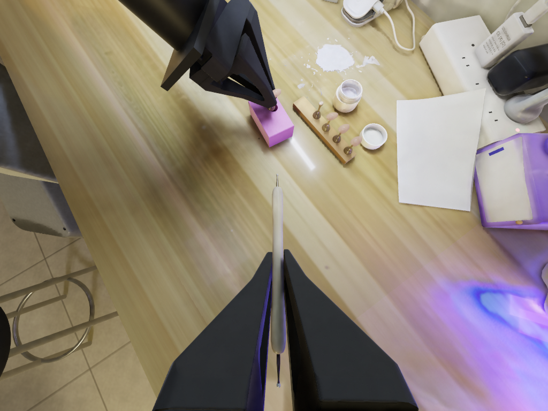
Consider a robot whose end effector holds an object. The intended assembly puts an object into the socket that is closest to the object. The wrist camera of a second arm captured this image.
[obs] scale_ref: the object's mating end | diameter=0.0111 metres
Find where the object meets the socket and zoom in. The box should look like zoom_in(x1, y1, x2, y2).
zoom_in(220, 50, 320, 150)
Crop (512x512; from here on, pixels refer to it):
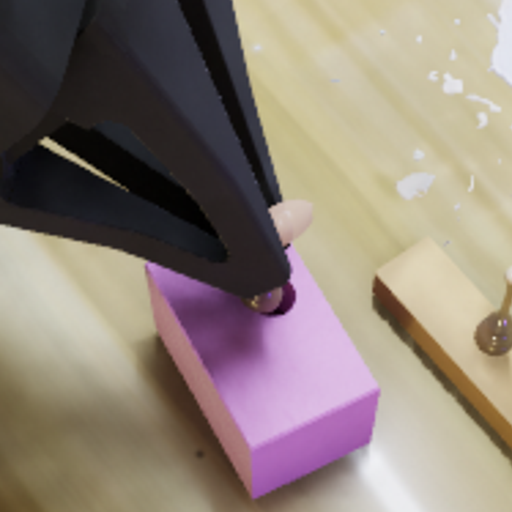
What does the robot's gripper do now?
Swing the object's upper end 13 degrees to the left and 4 degrees further from the camera, pivoting on its leading end. Shift the object 3 mm to the right and 1 mm further from the camera. Then guide it straight in.
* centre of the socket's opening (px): (272, 296)
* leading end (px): (259, 292)
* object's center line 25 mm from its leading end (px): (283, 219)
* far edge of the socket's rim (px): (272, 275)
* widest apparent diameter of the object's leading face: 46 px
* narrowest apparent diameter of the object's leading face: 39 px
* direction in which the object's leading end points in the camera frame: [-0.24, 0.11, 0.96]
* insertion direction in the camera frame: [0.00, 0.19, 0.98]
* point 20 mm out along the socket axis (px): (272, 233)
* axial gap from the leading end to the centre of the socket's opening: 3 mm
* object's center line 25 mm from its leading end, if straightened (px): (257, 210)
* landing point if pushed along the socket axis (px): (259, 301)
